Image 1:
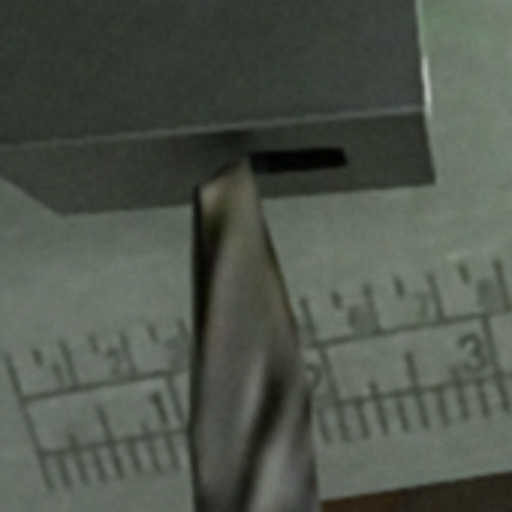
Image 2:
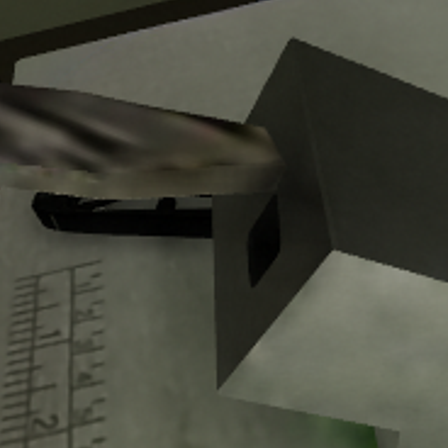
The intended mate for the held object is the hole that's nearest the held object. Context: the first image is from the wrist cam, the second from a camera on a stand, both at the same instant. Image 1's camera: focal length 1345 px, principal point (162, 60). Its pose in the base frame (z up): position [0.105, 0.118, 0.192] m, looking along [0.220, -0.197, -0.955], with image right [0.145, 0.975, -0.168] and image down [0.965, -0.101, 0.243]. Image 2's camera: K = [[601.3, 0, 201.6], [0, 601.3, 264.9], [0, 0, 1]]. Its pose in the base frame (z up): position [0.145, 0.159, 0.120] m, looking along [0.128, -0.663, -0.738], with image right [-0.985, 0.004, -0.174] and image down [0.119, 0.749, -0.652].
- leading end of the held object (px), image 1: (233, 156)
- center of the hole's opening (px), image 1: (293, 160)
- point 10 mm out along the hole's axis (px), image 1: (300, 257)
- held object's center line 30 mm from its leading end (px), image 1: (246, 469)
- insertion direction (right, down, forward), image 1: [-0.03, -0.95, 0.32]
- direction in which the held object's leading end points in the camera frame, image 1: [-0.04, -1.00, 0.08]
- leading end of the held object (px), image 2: (281, 171)
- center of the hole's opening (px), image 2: (263, 241)
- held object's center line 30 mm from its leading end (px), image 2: (49, 138)
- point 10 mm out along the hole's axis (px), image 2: (194, 221)
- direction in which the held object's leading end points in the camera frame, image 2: [0.99, 0.13, 0.08]
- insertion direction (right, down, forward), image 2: [0.93, 0.24, 0.28]
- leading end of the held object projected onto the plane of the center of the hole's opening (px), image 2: (288, 173)
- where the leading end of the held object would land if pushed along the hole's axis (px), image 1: (232, 145)

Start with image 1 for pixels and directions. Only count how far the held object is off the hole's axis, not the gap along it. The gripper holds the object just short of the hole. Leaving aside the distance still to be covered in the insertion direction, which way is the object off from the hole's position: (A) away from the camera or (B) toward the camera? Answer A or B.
B

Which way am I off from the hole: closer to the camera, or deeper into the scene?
Closer to the camera.

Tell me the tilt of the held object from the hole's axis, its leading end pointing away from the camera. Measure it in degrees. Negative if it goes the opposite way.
-13.7

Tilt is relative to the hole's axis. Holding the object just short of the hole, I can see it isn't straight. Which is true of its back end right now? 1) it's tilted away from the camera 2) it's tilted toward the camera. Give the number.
1

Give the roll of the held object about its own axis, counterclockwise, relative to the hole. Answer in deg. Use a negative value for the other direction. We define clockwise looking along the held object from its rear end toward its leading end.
-17.0

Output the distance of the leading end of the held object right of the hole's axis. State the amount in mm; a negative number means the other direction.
-6.1

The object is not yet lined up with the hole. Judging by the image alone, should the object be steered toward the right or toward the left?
Toward the right

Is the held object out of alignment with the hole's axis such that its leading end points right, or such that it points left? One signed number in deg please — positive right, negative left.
0.8

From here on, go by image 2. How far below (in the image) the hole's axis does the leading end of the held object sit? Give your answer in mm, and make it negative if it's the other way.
-9.5
